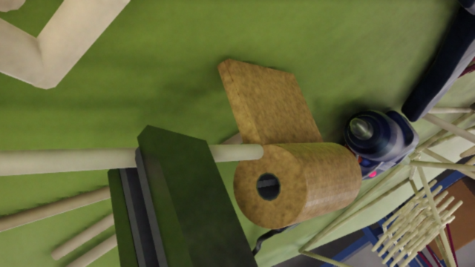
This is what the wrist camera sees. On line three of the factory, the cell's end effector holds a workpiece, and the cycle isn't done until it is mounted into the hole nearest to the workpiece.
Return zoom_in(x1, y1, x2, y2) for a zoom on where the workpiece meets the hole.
zoom_in(140, 60, 290, 210)
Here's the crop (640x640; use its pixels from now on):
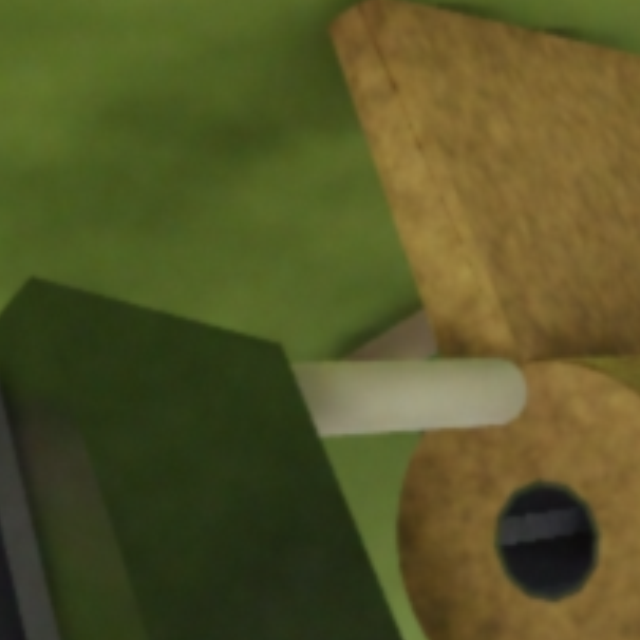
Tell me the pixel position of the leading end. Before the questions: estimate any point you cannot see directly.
[505, 391]
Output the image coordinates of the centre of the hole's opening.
[546, 540]
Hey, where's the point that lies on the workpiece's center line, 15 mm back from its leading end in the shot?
[355, 397]
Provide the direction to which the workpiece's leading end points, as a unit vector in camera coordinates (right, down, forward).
[0.62, 0.00, 0.78]
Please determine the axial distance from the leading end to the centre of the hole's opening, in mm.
1.7 mm
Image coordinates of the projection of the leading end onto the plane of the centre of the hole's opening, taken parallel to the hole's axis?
[518, 390]
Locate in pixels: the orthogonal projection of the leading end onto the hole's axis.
[533, 543]
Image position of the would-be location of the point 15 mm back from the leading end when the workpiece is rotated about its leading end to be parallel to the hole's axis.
[376, 397]
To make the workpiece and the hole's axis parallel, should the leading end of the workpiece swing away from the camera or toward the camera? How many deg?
away, 6°
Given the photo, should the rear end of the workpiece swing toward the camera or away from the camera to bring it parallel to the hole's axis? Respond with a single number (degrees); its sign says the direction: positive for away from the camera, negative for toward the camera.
-6
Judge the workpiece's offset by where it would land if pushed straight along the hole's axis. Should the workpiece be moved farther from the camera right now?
No
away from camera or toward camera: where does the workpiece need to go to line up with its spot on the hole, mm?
toward camera, 0.8 mm
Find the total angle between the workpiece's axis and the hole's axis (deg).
6°
